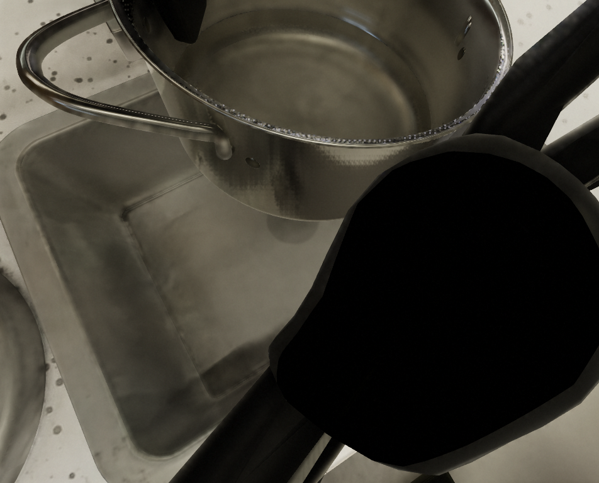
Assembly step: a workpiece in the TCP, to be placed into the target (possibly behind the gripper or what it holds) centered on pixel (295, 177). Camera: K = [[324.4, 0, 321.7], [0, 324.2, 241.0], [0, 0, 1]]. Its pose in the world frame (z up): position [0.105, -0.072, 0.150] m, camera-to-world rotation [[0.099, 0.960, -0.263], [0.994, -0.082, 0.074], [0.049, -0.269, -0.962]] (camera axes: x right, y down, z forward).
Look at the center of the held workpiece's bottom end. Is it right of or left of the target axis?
Right
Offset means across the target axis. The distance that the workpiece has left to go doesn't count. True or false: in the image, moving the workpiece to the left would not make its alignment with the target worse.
True
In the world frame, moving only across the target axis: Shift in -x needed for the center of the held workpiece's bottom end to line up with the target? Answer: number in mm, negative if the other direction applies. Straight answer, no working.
-26
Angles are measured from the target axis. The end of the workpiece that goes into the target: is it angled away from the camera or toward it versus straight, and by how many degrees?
Toward the camera, 6.8°
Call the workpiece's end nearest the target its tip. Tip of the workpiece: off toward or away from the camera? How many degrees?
Toward, 6.8°
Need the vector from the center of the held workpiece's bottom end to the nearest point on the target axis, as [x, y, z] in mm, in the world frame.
[25.6, -7.0, 0.0]
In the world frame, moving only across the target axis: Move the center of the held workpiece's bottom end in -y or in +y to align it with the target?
-y
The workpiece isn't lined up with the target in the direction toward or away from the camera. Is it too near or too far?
Too far
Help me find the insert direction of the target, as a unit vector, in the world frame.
[0.00, 0.00, -1.00]
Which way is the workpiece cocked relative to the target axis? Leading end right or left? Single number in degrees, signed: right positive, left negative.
-7.5
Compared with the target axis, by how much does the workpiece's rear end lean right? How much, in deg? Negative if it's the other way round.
7.5
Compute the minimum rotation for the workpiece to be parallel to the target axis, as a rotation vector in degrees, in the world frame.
[8, 6, 0]
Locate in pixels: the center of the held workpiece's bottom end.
(304, 121)
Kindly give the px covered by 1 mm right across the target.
2.0
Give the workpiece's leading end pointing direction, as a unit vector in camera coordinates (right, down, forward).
[-0.17, 0.38, 0.91]
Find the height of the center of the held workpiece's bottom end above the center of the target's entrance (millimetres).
8
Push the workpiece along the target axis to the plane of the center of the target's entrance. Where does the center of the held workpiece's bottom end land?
(304, 131)
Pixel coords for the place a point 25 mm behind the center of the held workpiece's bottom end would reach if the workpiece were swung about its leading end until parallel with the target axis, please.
(304, 84)
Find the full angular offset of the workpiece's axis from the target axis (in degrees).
10.1
